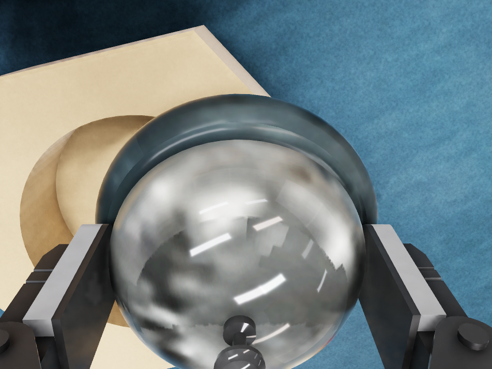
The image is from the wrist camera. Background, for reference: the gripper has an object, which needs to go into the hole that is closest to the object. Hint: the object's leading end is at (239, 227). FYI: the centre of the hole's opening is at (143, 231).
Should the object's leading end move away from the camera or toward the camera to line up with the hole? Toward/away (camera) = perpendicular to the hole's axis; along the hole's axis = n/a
Away
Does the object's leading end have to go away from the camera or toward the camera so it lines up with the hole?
Away
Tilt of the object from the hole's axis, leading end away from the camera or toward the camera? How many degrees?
Toward, 4 deg
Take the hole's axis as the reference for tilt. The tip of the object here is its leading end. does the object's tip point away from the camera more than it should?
no
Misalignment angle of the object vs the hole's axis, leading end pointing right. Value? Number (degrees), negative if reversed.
-1
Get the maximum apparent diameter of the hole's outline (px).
244 px
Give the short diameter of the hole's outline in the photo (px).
211 px
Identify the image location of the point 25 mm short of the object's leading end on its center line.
(239, 280)
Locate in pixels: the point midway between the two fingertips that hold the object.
(238, 254)
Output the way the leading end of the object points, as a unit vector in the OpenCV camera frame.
[-0.06, -0.41, 0.91]
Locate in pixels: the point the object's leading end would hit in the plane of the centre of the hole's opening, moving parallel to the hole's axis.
(238, 198)
